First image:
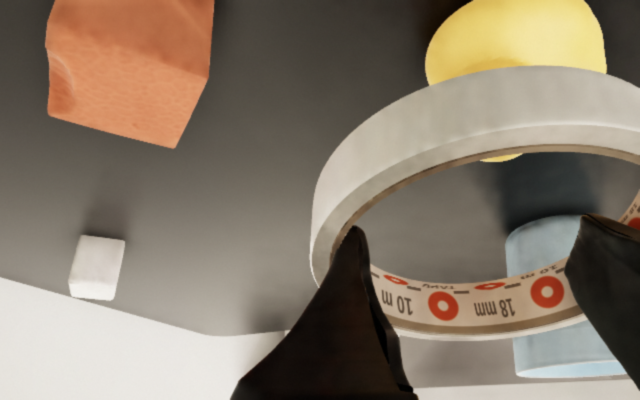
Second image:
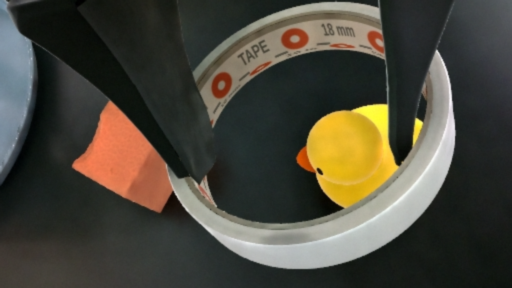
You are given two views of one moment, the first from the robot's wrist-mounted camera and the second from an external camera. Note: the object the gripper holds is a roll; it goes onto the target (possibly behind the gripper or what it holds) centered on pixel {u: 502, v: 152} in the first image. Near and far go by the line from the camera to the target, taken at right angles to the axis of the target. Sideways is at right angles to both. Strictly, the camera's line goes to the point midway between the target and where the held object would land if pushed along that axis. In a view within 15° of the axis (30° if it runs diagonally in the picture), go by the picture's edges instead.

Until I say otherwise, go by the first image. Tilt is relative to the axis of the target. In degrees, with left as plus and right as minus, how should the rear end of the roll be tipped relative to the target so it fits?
+3°
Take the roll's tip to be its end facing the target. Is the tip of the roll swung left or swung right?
It's swung left.
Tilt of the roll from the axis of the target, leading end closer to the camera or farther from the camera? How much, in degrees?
13° farther
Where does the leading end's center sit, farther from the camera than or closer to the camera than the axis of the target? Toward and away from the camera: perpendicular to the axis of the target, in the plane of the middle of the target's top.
farther
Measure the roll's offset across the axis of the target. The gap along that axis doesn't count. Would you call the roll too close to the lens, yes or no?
No
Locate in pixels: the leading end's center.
(478, 209)
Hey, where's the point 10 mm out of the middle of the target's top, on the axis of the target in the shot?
(510, 184)
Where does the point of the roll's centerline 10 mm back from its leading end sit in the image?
(487, 240)
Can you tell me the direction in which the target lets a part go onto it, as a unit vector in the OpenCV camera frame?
[-0.02, -0.89, 0.46]
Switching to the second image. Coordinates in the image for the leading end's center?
(309, 138)
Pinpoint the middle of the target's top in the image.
(338, 135)
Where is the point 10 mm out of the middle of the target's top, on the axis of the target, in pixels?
(333, 125)
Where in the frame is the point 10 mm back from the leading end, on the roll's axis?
(301, 121)
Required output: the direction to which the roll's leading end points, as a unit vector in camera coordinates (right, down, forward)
[0.36, 0.53, 0.77]
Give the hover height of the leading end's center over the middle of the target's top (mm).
14.6
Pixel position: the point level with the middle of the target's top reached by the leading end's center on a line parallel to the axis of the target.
(319, 152)
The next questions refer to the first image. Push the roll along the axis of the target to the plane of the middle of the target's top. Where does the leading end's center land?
(469, 163)
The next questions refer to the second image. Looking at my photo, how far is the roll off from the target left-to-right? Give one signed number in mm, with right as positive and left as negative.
-8.9 mm
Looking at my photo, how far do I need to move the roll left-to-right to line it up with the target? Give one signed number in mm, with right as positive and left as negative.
+8.9 mm
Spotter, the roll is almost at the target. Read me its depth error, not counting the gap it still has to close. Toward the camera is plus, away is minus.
+1.8 mm
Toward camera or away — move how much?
1.8 mm away from the camera.
